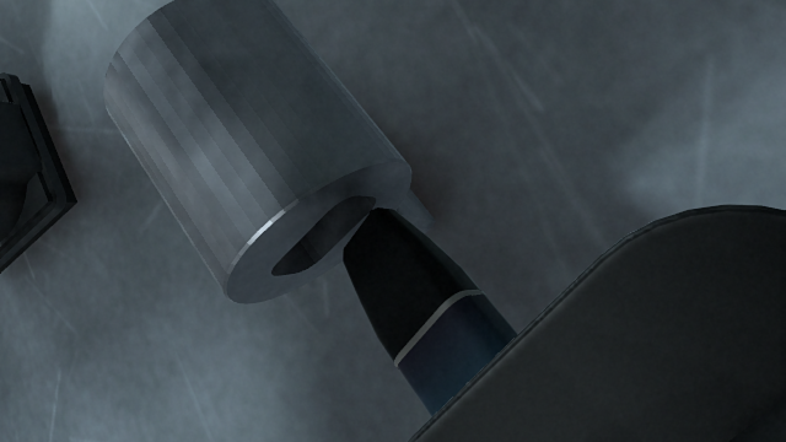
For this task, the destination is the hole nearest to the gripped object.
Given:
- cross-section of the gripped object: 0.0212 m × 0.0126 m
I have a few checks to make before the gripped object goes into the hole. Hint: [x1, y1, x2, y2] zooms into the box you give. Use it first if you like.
[160, 102, 500, 442]
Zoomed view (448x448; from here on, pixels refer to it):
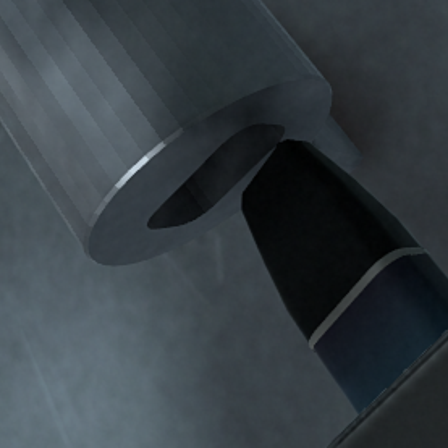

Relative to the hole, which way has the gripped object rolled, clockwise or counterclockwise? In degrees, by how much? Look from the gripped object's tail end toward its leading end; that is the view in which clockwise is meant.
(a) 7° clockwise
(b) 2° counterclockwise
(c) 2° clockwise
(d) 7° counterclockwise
d

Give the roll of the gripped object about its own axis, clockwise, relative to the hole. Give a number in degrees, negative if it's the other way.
-7

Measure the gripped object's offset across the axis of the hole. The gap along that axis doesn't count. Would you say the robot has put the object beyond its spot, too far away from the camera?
Yes

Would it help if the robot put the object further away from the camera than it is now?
No
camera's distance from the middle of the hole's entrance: 12.1 cm
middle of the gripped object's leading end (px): (269, 169)
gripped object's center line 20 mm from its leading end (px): (339, 262)
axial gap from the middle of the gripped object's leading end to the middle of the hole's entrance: 2.7 mm
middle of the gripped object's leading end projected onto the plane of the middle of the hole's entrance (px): (259, 156)

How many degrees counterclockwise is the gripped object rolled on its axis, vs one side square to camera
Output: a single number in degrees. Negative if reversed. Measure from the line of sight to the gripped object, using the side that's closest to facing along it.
30

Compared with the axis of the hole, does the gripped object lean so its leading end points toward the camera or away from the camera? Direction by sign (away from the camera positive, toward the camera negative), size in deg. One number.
13
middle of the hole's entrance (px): (217, 177)
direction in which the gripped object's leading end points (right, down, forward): [-0.55, -0.68, 0.49]
